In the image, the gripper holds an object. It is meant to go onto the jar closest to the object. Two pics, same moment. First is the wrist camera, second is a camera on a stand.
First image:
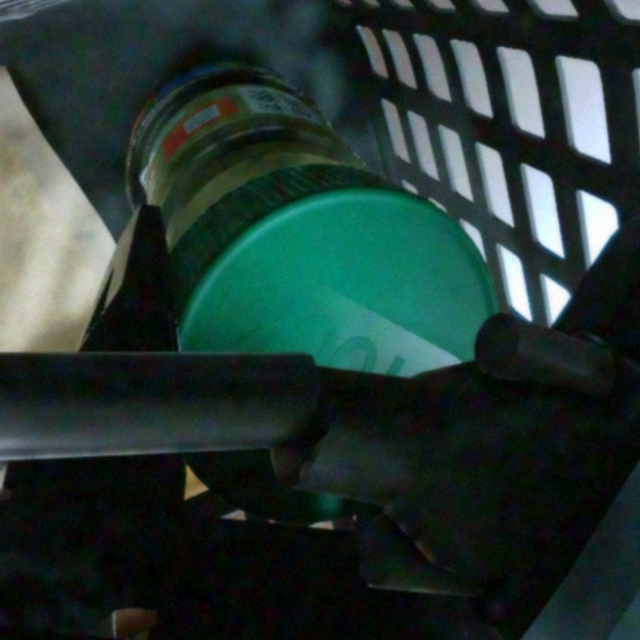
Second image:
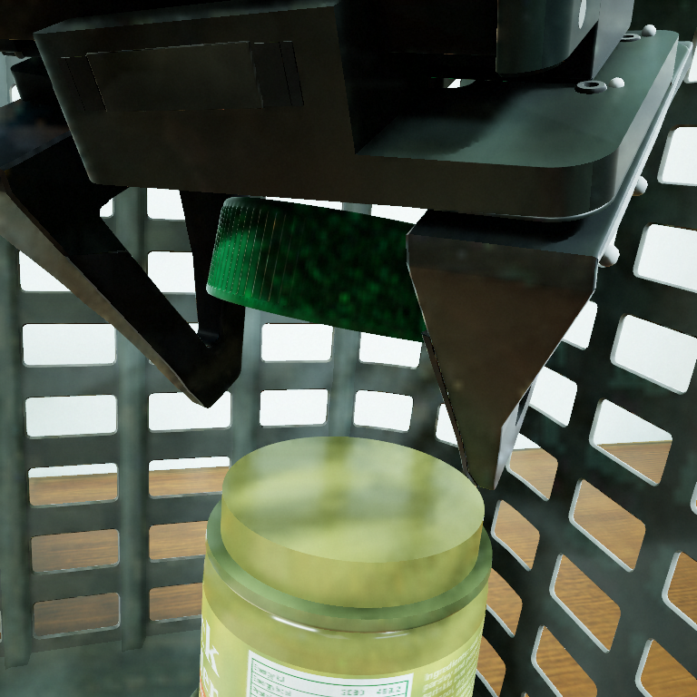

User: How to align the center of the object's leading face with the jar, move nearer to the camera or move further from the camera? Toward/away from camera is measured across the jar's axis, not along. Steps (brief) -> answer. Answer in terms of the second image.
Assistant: The second image: leading end at (359, 318), jar at (353, 486)
The first image: leading end at (311, 323), jar at (283, 262)
Let g be the gap along the axis, d the offset away from the second image's camera, and s the offset to the right in the second image
s ≈ -1.8 mm
In the second image it looks 36.5 mm out along the axis: 0.89 g + 0.45 d = 36.5
In the first image it looks 13.9 mm out along the axis: 0.48 g - 0.81 d + 0.34 s = 13.9
Solving: g = 38.5 mm, d = 4.9 mm
=> Nearer

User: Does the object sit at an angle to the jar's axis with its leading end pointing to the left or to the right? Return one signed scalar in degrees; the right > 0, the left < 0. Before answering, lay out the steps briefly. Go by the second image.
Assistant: Leading end at (359, 318)
20 mm back along its center line: (376, 227)
If it were straight, that would be at (366, 226)
The difference has a component of 10.0 px to the right
At about 4.65 px/mm, that's 10.0 / 4.65 = 2.2 mm
Its back end leans asin(2.2 / 20) = 6° that way, so its leading end points to the left
=> -6

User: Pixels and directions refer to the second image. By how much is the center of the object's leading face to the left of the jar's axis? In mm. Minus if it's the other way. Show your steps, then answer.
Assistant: Leading end at (359, 318), jar at (353, 486)
Gap along the axis ≈ 38.5 mm
Pushed straight on, it lands at (346, 476)
Its miss has a component of 7.8 px to the left
Scale that way ≈ 4.3 px/mm
Offset = 7.8 / 4.3 = 1.8 mm
=> 1.8

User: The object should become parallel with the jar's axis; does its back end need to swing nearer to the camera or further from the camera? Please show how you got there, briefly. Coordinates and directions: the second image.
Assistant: If it were straight, the object would be seen about 77° from end-on
It's seen about 86° from end-on
Its back end leans 86 - 77 = 9° further from the camera, so its leading end points nearer to the camera
=> Nearer

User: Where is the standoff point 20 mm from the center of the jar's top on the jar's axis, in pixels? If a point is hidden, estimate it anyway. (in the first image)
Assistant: (300, 299)

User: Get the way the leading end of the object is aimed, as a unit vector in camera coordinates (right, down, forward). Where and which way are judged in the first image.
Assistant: [-0.35, -0.21, 0.91]

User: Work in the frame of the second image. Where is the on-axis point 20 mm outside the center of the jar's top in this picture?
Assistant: (360, 404)

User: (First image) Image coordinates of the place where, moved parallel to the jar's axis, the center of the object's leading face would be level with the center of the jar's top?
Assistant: (277, 246)
